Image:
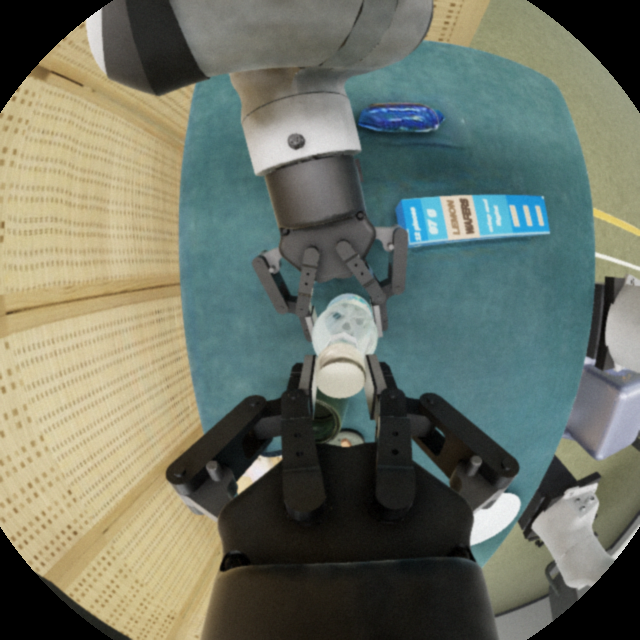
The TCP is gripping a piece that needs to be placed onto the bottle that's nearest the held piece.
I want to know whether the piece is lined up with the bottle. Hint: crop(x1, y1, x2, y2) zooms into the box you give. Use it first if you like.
crop(280, 300, 380, 400)
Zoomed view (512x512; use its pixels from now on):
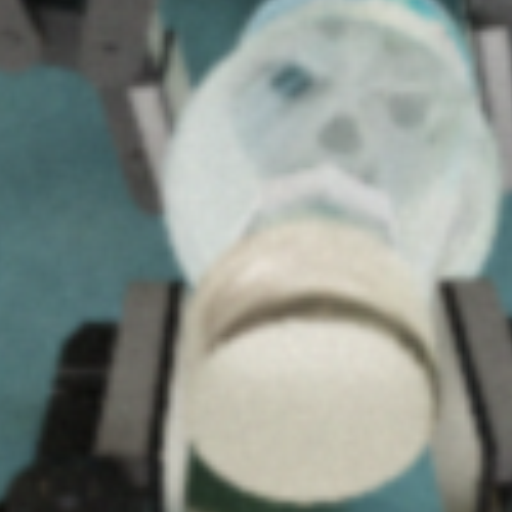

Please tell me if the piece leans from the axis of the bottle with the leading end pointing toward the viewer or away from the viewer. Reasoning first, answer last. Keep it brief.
If it were straight, the piece would be seen about 21° from end-on
It's seen about 38° from end-on
Its rear end leans 38 - 21 = 17° away from the viewer, so its leading end points toward the viewer
Answer: Toward

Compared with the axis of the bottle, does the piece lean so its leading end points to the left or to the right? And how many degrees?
9 degrees left

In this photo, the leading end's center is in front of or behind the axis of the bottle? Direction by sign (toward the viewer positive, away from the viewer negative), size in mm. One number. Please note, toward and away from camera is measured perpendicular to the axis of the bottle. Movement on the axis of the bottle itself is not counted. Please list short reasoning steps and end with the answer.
Leading end at (306, 318), bottle at (314, 279)
Gap along the axis ≈ 14.8 mm
Pushed straight on, it lands at (314, 281)
Its miss has a component of 1.4 px away from the viewer
Scale that way ≈ 6.88 px/mm
Offset = 1.4 / 6.88 = 0.2 mm
Answer: -0.2
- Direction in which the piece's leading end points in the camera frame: [0.03, -0.48, 0.88]
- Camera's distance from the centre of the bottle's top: 18.5 cm
